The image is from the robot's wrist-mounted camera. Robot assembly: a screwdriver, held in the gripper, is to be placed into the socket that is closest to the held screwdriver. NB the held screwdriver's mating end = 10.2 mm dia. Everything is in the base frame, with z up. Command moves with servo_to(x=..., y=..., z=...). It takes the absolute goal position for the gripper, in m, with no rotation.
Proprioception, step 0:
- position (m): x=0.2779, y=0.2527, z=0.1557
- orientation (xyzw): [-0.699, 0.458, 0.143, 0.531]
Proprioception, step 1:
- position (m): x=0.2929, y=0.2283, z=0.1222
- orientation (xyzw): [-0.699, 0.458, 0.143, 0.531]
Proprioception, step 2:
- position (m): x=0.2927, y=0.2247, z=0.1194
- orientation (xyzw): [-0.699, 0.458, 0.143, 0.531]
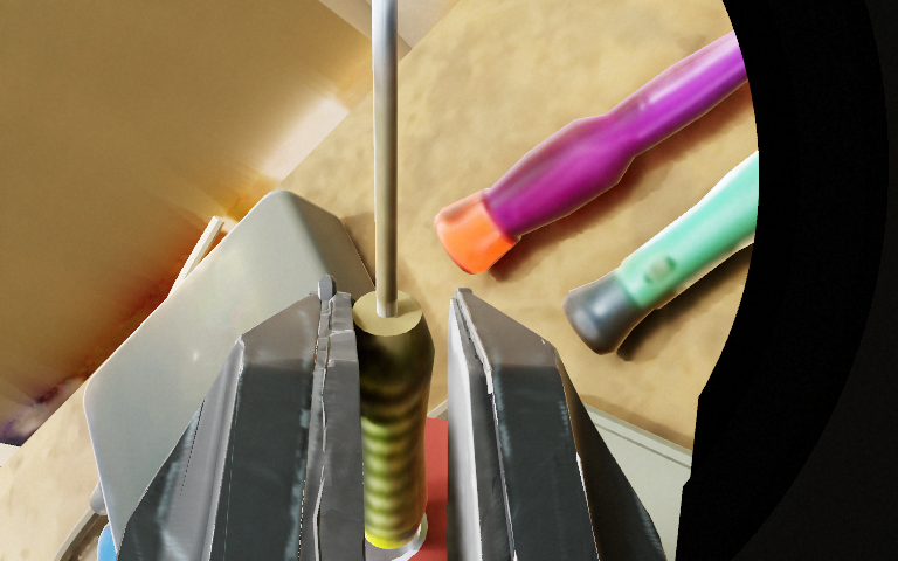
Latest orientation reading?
[-0.699, 0.458, 0.143, 0.531]
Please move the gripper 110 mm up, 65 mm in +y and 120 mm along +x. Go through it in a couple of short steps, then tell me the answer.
Now at x=0.2927, y=0.2247, z=0.1194
Move by x=0.1200, y=0.0650, z=0.1100
x: 0.2927 + 0.1200 = 0.4127
y: 0.2247 + 0.0650 = 0.2897
z: 0.1194 + 0.1100 = 0.2294
=> servo_to(x=0.4127, y=0.2897, z=0.2294)
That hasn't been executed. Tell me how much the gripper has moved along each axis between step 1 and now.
x=-0.0002, y=-0.0036, z=-0.0028
